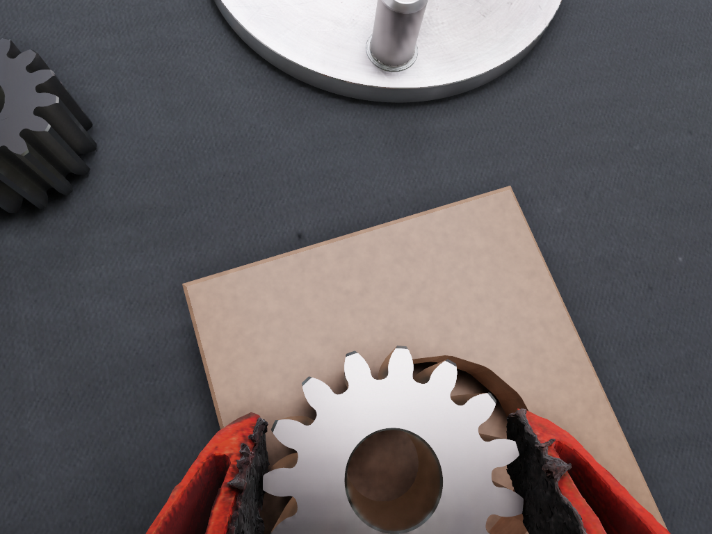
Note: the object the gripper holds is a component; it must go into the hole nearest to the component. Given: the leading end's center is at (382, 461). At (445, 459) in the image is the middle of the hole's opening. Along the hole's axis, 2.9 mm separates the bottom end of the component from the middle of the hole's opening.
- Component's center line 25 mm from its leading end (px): (393, 479)
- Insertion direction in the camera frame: [-0.08, 0.28, 0.96]
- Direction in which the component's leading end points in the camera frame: [-0.02, 0.26, 0.96]
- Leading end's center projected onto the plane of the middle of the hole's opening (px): (380, 460)
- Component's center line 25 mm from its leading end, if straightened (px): (401, 476)

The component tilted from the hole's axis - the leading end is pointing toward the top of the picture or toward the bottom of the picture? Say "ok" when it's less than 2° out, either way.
ok

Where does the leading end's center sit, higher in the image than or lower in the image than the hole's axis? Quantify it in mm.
Lower, 0.2 mm

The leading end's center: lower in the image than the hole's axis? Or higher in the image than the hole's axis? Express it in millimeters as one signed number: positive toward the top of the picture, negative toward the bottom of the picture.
-0.2

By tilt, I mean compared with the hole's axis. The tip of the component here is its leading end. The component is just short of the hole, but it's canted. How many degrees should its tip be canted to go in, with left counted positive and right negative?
+3°
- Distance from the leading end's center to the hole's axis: 14.1 mm
